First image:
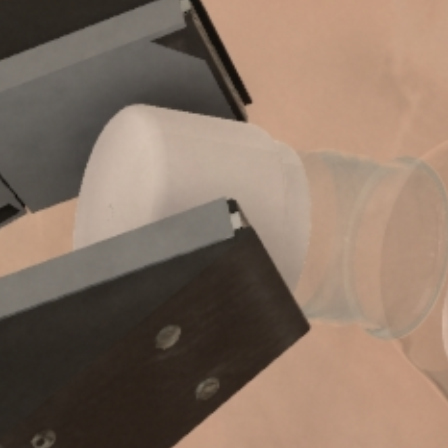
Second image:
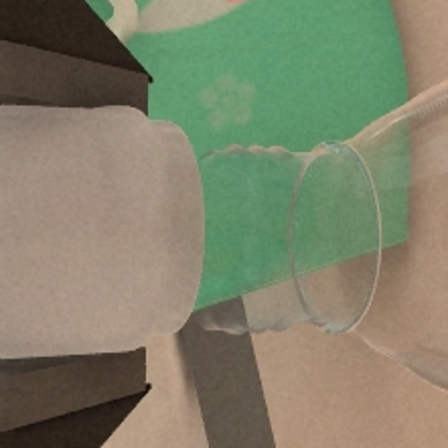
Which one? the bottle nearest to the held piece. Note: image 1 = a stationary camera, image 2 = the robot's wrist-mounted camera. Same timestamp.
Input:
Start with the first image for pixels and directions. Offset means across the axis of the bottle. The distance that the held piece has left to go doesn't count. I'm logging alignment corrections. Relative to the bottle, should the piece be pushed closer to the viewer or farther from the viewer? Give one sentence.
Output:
It should be pushed farther from the viewer.
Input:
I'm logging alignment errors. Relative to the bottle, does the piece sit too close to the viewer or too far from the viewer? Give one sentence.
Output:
It sits too close to the viewer.
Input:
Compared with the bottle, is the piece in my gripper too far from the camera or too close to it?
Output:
It's too close to the camera.
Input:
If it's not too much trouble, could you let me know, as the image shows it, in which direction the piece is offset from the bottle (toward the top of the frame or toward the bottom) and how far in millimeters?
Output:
Toward the bottom of the frame, 1.6 mm
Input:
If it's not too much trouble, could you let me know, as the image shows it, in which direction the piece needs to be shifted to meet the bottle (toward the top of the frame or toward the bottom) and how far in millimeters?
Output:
Toward the top of the frame, 1.6 mm
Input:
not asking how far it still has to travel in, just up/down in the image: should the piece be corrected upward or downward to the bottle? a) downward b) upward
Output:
b
